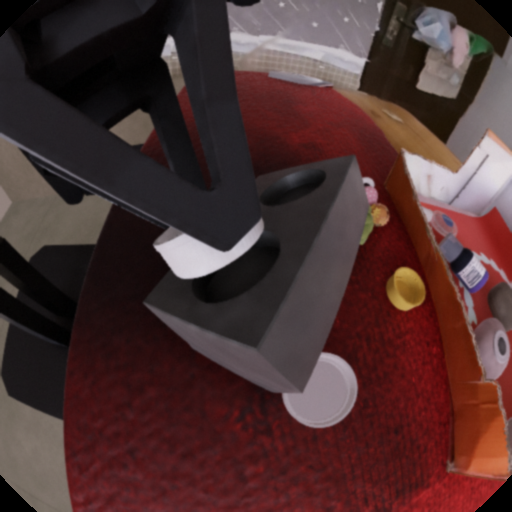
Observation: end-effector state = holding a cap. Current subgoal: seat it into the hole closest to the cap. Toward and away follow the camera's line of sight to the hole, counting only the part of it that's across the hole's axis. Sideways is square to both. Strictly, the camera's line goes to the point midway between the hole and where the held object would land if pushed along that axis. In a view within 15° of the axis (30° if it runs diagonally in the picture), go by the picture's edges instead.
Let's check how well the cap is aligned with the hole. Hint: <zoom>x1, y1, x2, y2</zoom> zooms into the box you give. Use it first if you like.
<zoom>140, 190, 300, 350</zoom>
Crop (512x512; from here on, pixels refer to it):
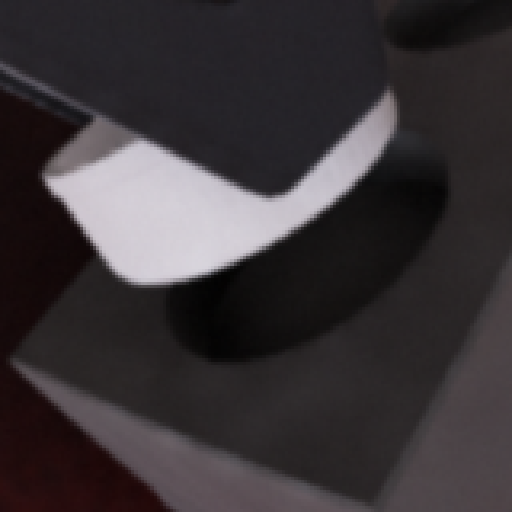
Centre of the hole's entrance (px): [298, 232]
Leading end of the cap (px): [256, 190]
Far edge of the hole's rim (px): [258, 176]
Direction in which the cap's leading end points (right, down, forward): [0.43, 0.81, 0.39]
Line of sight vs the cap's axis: 73 deg
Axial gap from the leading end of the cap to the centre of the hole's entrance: 6.2 mm
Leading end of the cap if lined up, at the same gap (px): [268, 188]
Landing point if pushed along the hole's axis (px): [287, 233]
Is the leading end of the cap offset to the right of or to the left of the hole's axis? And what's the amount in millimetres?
Left, 1.1 mm
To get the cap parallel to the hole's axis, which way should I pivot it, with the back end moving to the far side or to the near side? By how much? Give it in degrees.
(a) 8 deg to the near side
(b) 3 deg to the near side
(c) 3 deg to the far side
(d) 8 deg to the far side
a
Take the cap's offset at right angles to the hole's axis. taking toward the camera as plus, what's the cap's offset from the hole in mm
-1.2 mm
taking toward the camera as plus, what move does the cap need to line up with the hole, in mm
+1.2 mm
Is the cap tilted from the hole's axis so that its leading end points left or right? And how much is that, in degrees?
Left, 4 deg
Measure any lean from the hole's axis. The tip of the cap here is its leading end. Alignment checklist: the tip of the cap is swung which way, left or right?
left
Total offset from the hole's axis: 1.6 mm
